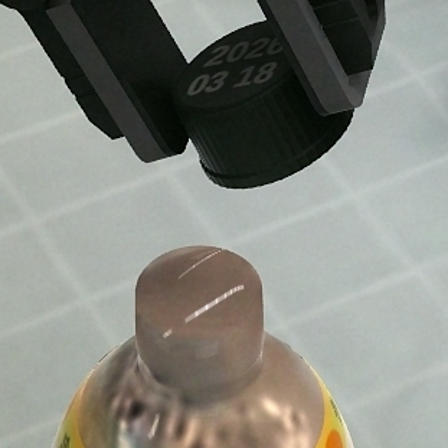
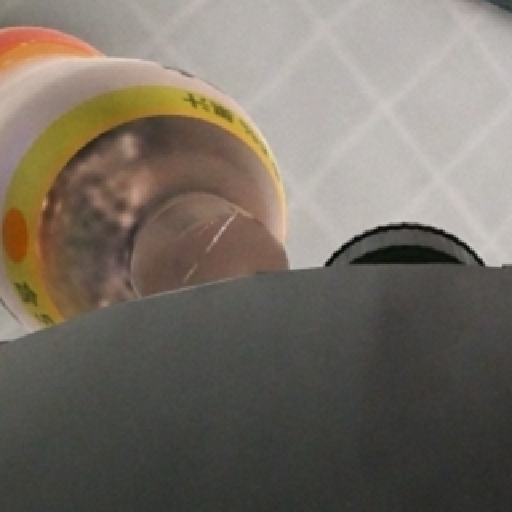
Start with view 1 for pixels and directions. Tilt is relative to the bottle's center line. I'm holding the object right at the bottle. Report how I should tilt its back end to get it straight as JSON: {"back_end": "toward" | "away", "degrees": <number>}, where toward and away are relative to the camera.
{"back_end": "toward", "degrees": 11}
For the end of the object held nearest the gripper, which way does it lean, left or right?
left
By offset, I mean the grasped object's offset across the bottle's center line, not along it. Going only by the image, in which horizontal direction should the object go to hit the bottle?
Leftward
